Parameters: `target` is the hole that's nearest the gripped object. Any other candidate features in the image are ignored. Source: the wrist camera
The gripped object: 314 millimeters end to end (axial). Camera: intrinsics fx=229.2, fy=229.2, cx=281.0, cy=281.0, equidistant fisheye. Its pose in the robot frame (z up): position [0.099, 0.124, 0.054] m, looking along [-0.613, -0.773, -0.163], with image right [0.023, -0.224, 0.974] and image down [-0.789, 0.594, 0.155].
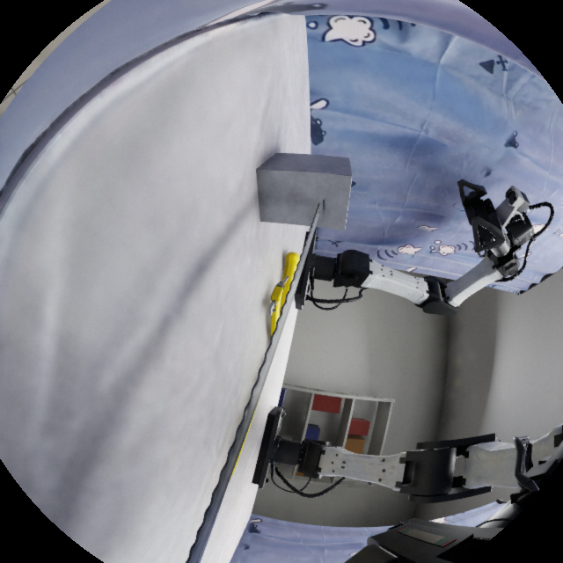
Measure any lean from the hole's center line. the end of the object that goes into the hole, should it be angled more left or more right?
left

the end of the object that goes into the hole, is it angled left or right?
right

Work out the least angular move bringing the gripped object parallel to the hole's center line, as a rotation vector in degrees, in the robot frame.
[2, 0, 1]

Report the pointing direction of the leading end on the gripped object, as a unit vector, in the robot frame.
[0.10, -0.99, 0.04]

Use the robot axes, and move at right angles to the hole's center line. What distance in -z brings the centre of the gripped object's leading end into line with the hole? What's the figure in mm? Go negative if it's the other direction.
-3

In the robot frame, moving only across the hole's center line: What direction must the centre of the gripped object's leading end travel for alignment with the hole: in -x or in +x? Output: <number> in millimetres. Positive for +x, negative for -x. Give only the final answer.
-1

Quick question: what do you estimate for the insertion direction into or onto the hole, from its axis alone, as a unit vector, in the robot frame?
[0.11, -0.99, 0.00]

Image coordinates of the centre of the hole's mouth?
[323, 207]

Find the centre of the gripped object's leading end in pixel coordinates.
[319, 207]

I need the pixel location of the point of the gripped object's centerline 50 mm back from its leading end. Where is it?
[308, 243]

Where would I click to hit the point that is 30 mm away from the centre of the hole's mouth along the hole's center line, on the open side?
[320, 227]

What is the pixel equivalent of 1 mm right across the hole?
1.4

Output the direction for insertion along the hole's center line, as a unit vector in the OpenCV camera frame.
[0.23, -0.68, 0.70]

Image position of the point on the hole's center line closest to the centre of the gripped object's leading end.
[323, 208]

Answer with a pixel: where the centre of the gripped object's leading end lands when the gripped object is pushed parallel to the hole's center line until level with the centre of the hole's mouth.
[320, 206]
